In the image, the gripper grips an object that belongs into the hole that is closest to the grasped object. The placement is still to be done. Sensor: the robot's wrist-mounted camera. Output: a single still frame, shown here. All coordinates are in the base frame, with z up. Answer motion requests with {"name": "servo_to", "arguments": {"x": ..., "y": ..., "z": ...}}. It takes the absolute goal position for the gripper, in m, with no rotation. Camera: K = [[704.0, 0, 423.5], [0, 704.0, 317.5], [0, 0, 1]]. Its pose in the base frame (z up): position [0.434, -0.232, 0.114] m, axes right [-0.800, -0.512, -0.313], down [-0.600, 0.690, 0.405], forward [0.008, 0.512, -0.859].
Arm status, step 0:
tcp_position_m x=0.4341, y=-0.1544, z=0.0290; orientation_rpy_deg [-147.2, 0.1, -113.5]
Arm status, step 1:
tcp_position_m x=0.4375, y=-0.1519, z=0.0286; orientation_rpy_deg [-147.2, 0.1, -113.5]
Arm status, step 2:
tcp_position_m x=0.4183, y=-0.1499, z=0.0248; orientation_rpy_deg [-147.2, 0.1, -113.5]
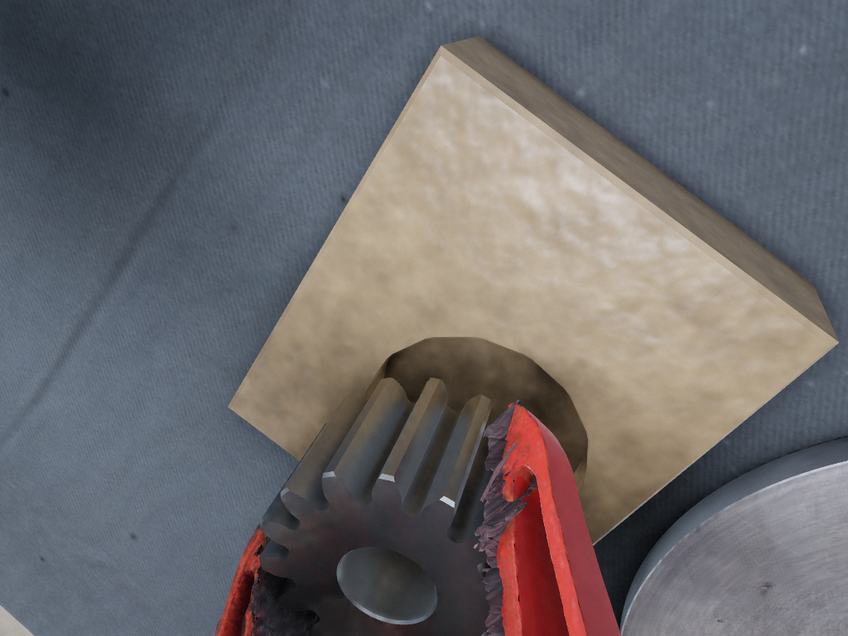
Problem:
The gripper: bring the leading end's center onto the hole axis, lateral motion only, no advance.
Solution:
{"name": "servo_to", "arguments": {"x": 0.4157, "y": -0.1537, "z": 0.0248}}
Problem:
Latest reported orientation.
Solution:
[-147.2, 0.1, -113.5]
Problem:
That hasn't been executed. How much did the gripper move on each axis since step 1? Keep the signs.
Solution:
x=-0.0192, y=0.0020, z=-0.0038
